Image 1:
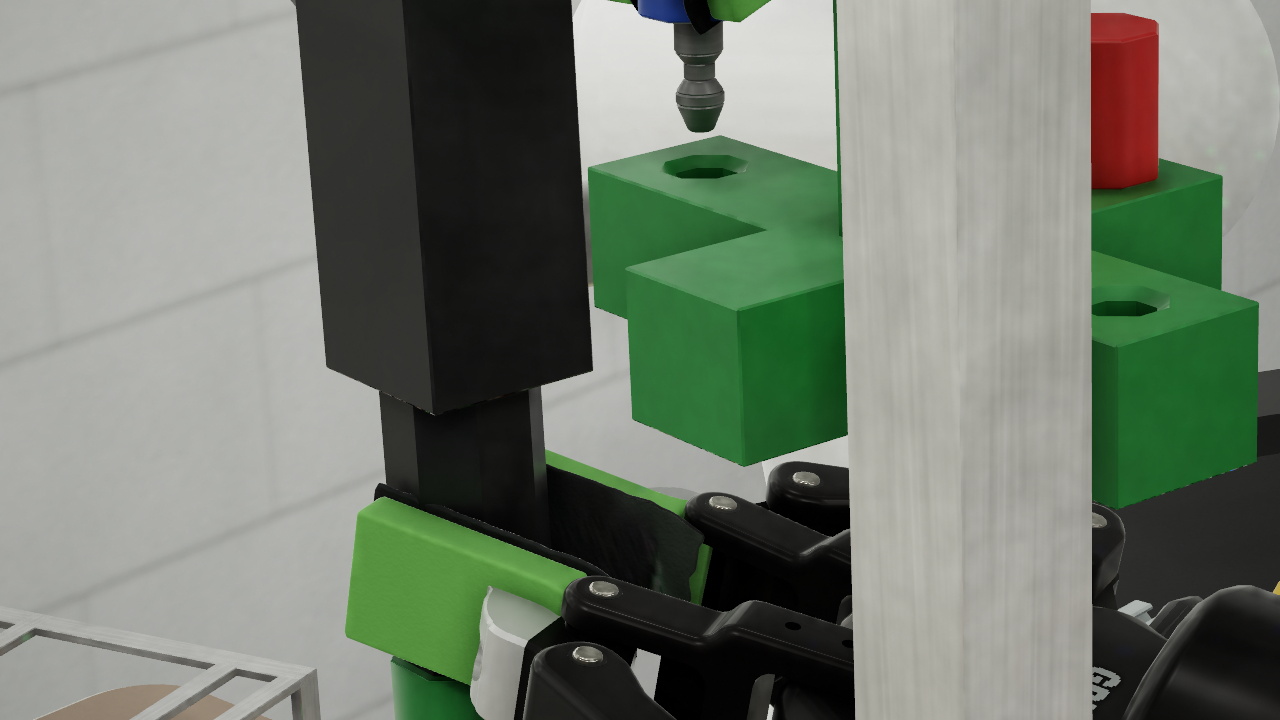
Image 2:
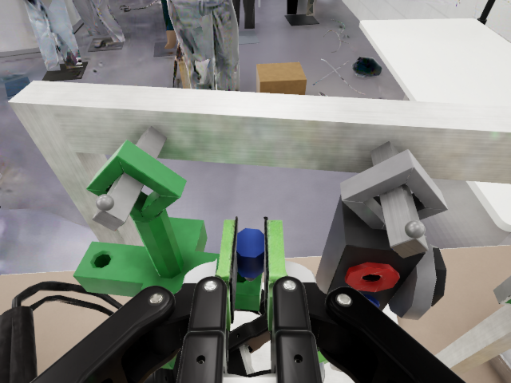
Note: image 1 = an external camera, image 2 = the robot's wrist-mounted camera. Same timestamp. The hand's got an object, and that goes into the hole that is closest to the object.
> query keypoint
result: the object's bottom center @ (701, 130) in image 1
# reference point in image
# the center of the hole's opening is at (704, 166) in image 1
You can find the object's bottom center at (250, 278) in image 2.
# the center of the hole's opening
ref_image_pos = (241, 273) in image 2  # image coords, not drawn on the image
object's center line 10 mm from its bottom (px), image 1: (699, 61)
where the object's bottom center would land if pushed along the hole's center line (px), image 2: (250, 281)

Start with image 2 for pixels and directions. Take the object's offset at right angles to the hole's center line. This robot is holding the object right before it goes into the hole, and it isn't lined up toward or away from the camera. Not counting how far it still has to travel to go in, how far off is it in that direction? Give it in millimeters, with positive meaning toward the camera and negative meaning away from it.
+5.0 mm

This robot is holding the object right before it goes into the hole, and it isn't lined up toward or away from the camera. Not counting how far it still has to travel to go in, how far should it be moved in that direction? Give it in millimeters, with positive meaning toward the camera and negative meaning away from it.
-5.0 mm

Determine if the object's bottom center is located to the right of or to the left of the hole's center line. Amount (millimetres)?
right, 5.1 mm

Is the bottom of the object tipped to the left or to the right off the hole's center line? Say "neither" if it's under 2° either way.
neither

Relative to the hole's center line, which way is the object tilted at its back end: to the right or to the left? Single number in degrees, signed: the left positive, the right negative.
-1

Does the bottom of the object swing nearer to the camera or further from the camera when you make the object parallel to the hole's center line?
nearer
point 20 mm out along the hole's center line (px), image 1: (699, 28)
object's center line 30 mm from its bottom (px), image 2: (250, 250)
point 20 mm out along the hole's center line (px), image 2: (239, 255)
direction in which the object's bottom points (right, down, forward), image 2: [-0.01, 0.66, 0.75]
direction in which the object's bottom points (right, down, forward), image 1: [0.03, 0.96, 0.29]
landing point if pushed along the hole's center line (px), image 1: (702, 153)

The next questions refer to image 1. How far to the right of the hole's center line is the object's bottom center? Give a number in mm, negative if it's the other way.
-0.3

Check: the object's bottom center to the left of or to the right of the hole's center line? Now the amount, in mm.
left, 0.3 mm
